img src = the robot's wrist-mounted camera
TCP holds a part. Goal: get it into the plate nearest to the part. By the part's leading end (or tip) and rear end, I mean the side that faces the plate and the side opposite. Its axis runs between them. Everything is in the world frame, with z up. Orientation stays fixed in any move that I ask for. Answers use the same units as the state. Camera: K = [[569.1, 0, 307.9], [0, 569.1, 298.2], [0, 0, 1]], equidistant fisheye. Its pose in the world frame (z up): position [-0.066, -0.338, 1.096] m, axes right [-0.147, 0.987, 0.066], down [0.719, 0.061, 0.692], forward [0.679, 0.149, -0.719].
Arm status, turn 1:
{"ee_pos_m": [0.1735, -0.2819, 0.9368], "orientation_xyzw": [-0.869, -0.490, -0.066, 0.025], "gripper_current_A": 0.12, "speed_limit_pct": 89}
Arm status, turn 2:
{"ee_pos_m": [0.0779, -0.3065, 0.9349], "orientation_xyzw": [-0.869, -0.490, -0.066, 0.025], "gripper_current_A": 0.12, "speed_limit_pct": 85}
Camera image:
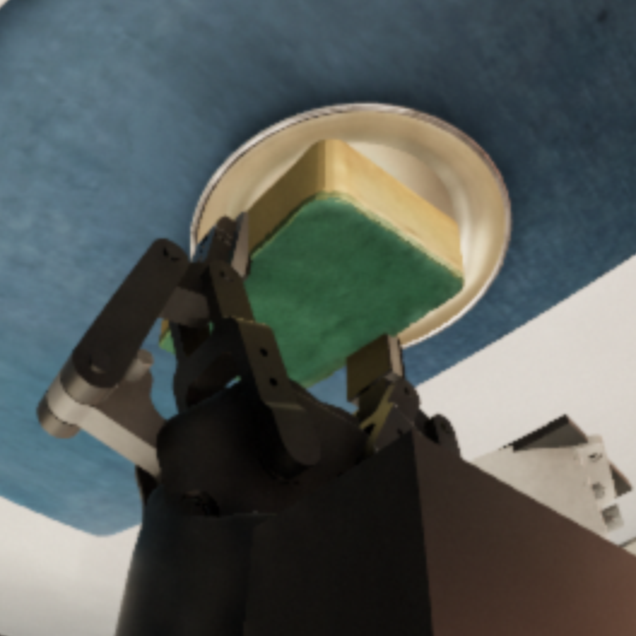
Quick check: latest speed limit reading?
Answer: 85%
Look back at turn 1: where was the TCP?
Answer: [0.1735, -0.2819, 0.9368]
